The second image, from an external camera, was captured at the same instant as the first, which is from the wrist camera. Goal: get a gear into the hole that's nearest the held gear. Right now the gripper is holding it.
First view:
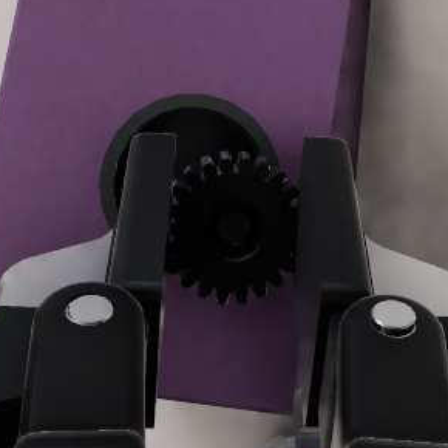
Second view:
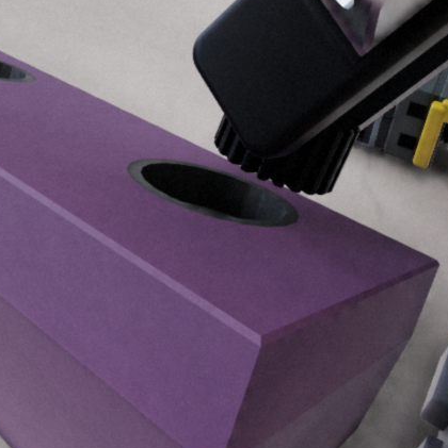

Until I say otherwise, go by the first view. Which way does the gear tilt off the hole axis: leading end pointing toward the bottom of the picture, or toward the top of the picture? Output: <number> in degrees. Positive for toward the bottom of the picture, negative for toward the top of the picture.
-7
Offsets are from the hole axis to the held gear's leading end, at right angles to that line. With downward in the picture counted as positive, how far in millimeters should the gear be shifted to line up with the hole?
-6 mm
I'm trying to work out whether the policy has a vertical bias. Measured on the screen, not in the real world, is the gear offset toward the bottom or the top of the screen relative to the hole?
Bottom
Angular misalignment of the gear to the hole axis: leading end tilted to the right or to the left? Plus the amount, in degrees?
Right, 3°
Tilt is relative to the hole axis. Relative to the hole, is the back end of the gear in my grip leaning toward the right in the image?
No
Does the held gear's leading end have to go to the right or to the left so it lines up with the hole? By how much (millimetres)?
Left, 6 mm
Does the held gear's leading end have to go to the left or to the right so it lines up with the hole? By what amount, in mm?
Left, 6 mm
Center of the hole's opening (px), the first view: x=191, y=183
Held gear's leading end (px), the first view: x=231, y=220
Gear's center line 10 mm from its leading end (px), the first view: x=234, y=228
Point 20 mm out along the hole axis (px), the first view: x=197, y=178
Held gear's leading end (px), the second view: x=273, y=164
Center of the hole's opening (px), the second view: x=215, y=189
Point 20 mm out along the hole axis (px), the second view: x=251, y=74
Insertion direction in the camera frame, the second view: [-0.31, 0.93, 0.17]
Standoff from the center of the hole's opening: 6 mm
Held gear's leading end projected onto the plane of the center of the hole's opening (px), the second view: x=261, y=199
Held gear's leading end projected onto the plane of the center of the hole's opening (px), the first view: x=228, y=220
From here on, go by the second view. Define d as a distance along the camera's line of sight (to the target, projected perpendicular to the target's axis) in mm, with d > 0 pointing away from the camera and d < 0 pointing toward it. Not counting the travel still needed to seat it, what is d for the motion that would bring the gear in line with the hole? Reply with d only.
-3
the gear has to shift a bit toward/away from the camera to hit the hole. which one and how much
toward, 3 mm
